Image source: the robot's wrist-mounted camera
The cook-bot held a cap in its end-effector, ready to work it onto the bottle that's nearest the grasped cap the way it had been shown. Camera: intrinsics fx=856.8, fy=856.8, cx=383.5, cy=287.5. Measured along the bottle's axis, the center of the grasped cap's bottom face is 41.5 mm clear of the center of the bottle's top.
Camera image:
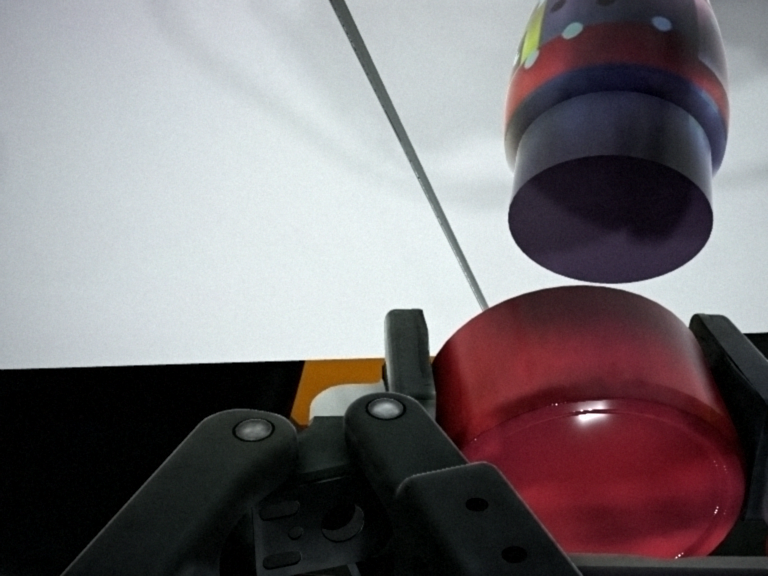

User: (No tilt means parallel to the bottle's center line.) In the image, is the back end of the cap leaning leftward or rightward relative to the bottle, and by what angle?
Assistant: Rightward, 11.2°
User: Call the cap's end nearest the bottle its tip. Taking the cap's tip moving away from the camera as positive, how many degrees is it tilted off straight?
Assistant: 18.8°
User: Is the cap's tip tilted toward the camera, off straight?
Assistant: No.
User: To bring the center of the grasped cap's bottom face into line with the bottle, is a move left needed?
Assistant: no
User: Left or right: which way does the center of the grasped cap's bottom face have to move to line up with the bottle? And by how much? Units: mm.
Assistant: right, 6.5 mm
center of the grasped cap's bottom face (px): (561,395)
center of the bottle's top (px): (606,224)
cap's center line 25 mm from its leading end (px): (581,500)
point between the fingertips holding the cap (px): (552,349)
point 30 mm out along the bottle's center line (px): (600,345)
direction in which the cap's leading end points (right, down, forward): [0.03, -0.58, 0.82]
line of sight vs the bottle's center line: 49.8°
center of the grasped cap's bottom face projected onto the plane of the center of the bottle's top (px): (575,224)
